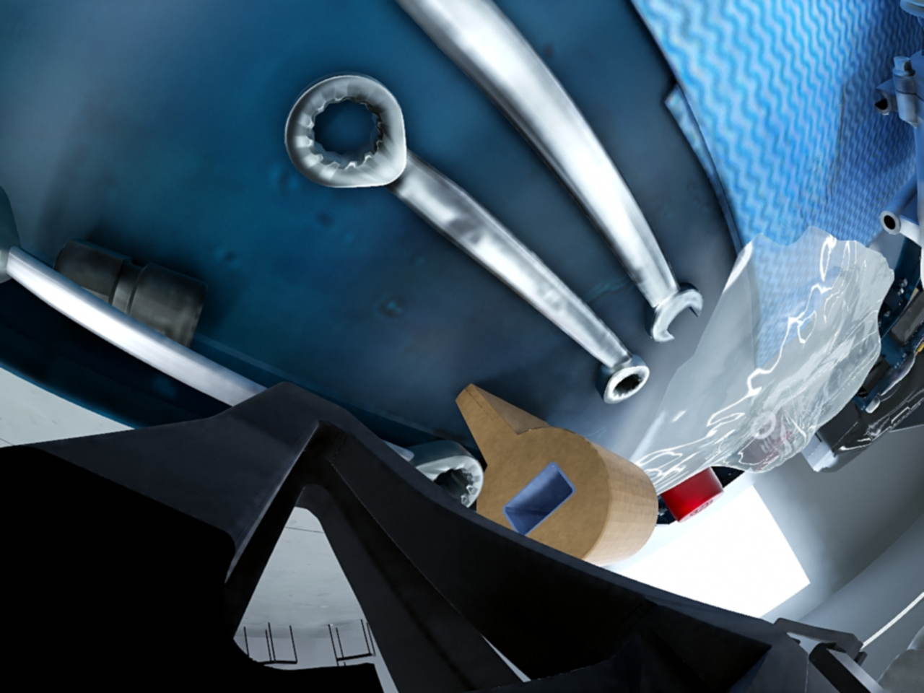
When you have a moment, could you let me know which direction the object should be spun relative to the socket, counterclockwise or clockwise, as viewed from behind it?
Clockwise
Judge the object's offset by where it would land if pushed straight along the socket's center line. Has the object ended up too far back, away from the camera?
Yes
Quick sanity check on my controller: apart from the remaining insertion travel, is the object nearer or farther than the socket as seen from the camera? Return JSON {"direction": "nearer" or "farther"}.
{"direction": "farther"}
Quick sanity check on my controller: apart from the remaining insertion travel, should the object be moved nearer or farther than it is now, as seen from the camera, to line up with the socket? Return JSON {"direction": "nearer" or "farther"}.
{"direction": "nearer"}
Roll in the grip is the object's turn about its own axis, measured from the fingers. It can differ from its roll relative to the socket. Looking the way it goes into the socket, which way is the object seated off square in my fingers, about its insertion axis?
Counterclockwise
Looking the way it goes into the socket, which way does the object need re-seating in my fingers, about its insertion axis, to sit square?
Clockwise
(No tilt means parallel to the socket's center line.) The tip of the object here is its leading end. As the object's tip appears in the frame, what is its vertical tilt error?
Tip tilted down
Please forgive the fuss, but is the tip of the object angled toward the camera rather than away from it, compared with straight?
Yes
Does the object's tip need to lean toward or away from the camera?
It needs to lean away from the camera.
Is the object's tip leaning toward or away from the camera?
It's leaning toward the camera.
